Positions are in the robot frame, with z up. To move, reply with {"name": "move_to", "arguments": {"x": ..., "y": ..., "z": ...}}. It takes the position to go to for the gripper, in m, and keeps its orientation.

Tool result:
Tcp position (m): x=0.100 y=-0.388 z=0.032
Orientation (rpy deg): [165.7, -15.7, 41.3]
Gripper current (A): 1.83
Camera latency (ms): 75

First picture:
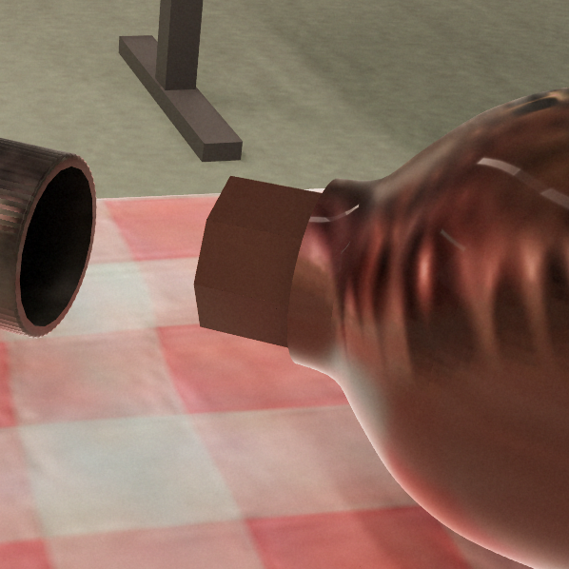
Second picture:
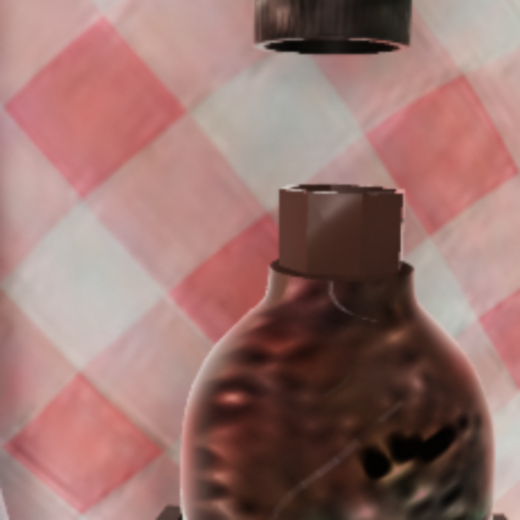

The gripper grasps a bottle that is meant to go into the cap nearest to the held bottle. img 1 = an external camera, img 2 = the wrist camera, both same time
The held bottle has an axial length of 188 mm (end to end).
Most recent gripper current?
1.83 A

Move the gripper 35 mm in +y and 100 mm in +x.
{"name": "move_to", "arguments": {"x": 0.200, "y": -0.353, "z": 0.032}}
